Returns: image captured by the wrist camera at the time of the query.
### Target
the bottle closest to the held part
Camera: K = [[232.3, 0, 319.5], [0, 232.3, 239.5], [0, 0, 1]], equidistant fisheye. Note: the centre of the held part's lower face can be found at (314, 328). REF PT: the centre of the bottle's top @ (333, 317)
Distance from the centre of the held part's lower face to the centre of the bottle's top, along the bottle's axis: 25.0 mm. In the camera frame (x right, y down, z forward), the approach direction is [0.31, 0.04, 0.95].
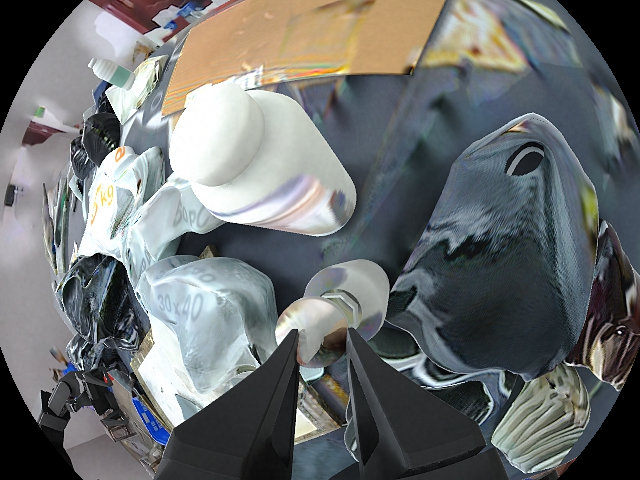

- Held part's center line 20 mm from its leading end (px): (309, 341)
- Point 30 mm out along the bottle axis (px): (318, 333)
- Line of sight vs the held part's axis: 19°
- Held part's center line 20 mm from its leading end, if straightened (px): (300, 341)
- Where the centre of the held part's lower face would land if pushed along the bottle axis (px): (327, 316)
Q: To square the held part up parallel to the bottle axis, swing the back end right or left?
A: Left
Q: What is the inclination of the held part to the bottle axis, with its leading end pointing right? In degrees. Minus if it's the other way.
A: -13
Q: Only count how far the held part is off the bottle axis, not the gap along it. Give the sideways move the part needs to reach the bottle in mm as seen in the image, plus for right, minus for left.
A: +4 mm
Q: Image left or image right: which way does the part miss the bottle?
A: Image left
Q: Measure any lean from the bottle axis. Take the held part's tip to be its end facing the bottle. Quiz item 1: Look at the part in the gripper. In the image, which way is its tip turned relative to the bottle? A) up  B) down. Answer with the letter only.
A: B
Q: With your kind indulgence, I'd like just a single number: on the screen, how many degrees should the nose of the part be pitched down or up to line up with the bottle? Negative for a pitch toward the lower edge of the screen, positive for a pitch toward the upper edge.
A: +2°
